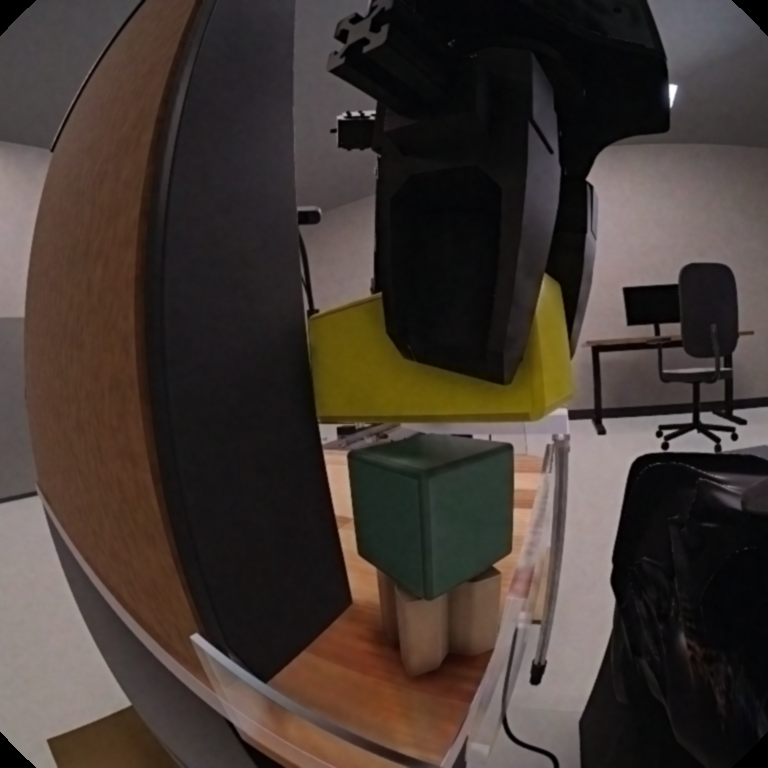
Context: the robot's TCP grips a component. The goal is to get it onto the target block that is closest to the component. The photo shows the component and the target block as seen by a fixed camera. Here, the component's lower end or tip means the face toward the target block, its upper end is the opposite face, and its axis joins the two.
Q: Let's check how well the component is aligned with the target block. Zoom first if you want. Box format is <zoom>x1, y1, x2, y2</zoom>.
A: <zoom>290, 300, 680, 690</zoom>
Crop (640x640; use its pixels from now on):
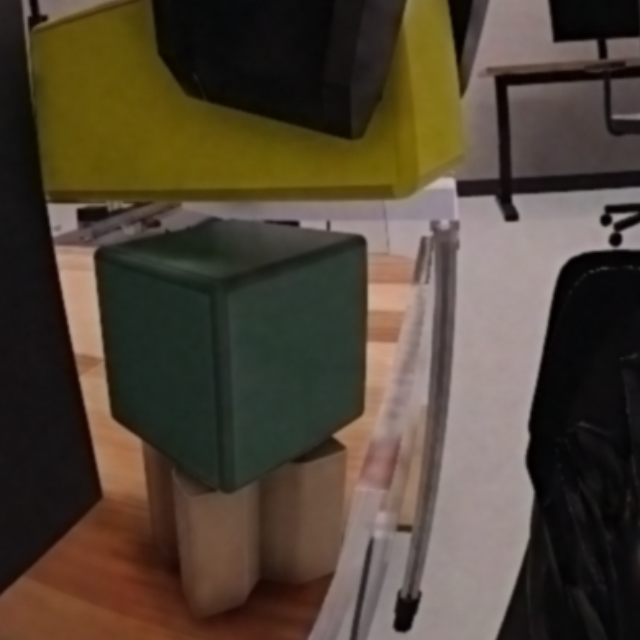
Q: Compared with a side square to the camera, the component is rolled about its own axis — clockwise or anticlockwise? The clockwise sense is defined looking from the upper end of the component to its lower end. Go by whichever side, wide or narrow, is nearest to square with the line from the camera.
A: clockwise
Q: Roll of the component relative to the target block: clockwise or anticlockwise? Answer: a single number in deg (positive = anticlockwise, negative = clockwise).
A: +14
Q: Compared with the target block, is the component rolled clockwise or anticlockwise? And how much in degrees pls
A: anticlockwise, 14 deg
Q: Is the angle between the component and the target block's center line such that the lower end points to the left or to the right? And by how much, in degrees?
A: right, 1 deg
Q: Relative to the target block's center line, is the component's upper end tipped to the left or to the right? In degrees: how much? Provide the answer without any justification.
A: left, 1 deg
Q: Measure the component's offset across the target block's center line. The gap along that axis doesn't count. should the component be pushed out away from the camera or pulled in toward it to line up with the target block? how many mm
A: pulled in toward the camera, 3 mm
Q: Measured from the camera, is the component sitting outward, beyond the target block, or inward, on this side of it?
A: Outward
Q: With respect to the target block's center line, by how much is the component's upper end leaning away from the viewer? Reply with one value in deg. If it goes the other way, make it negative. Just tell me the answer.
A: +1
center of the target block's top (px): [227, 241]
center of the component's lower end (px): [243, 188]
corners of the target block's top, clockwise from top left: [88, 246], [234, 215], [371, 231], [216, 283]
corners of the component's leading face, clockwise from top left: [40, 202], [154, 179], [467, 167], [414, 202]
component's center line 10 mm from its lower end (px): [236, 120]
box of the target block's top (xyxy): [88, 215, 371, 283]
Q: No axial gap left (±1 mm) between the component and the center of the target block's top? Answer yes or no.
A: no
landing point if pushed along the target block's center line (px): [246, 235]
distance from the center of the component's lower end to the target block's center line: 4 mm
